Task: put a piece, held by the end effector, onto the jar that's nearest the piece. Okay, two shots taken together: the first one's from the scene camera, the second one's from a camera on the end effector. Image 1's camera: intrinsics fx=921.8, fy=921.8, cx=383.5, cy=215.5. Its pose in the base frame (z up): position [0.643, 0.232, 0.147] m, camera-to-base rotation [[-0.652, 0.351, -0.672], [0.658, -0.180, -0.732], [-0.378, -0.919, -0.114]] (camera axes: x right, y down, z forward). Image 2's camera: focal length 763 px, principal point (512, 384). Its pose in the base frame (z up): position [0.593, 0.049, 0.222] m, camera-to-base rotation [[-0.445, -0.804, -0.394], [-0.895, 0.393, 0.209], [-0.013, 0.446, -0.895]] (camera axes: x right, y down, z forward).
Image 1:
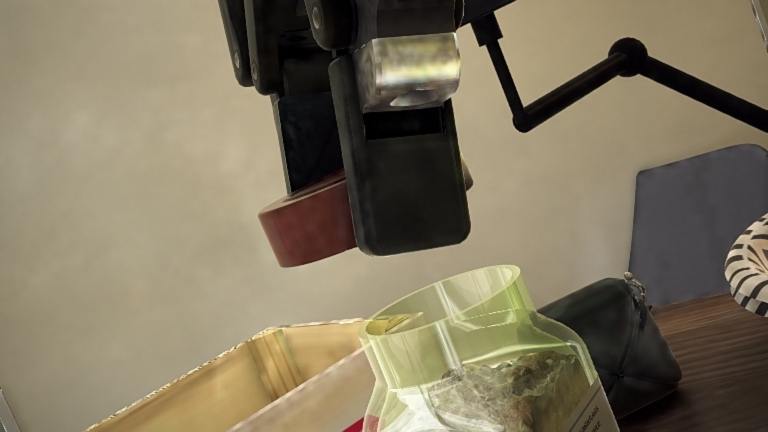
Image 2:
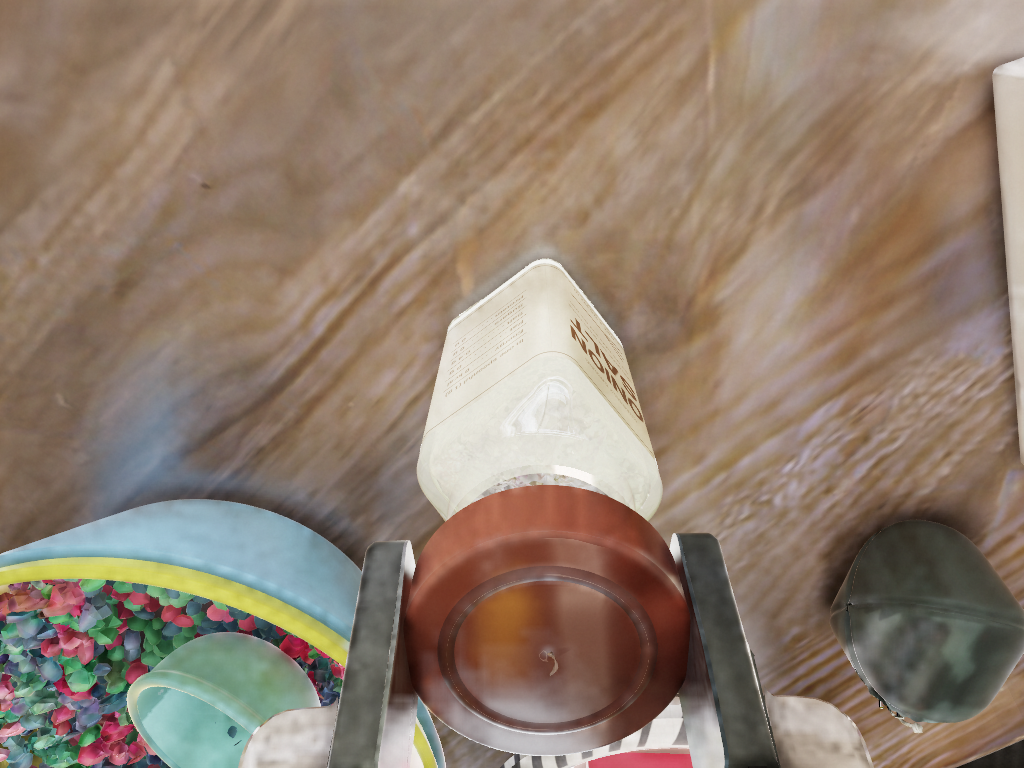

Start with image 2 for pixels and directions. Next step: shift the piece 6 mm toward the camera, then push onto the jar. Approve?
Not yet. That move goes the wrong way. Move the piece 6 mm away from the camera. Then slide it straight on.
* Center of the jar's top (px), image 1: (437, 300)
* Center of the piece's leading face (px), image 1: (376, 223)
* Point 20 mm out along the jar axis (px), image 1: (403, 217)
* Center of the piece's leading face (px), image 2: (545, 599)
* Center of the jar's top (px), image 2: (542, 548)
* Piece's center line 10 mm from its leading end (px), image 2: (546, 643)
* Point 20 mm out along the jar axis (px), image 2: (545, 622)
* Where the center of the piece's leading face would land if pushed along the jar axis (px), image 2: (542, 521)
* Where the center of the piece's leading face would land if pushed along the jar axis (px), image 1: (413, 312)
